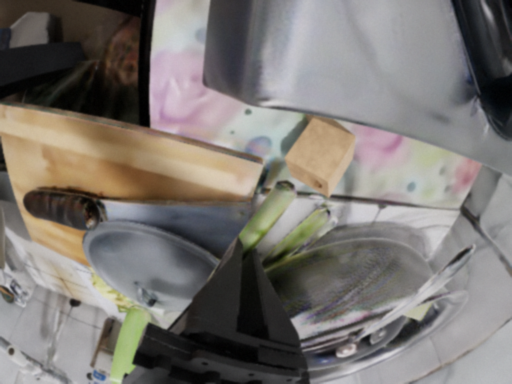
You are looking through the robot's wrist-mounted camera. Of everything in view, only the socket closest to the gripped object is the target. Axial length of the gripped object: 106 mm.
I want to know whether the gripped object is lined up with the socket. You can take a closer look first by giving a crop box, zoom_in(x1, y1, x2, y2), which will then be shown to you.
zoom_in(230, 110, 380, 260)
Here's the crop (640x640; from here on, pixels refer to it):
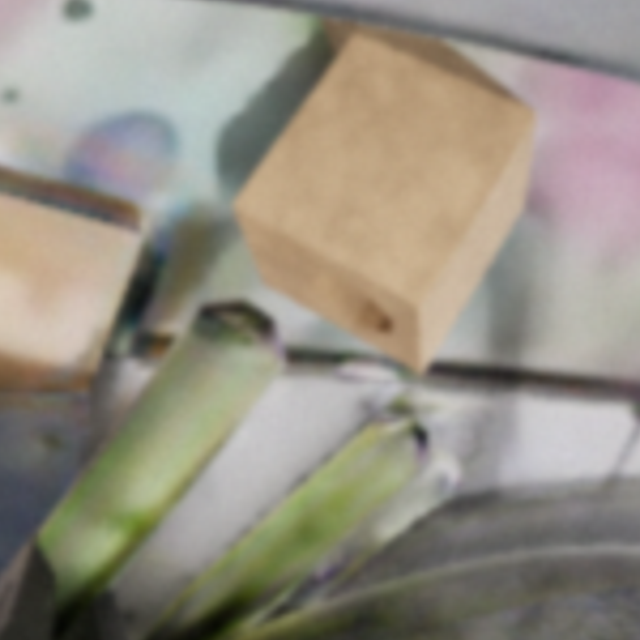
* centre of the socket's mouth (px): [350, 302]
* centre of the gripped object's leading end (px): [261, 309]
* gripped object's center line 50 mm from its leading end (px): [74, 564]
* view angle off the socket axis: 73°
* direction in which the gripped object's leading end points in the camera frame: [0.57, -0.81, -0.14]
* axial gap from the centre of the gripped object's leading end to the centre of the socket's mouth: 12 mm
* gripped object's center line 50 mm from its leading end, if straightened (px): [66, 582]
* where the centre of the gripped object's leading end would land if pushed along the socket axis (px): [302, 249]
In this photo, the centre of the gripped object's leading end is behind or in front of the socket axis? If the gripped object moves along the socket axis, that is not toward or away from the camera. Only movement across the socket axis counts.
in front
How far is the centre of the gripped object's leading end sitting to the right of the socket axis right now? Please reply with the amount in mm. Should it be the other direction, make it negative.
-11
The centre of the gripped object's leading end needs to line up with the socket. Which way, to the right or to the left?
right
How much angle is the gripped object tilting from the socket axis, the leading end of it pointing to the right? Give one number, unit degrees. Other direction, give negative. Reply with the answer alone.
1
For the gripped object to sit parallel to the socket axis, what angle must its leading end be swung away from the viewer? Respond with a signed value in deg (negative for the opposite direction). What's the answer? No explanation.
15
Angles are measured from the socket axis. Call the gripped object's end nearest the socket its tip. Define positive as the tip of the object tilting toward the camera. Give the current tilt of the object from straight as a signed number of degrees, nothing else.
15
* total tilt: 15°
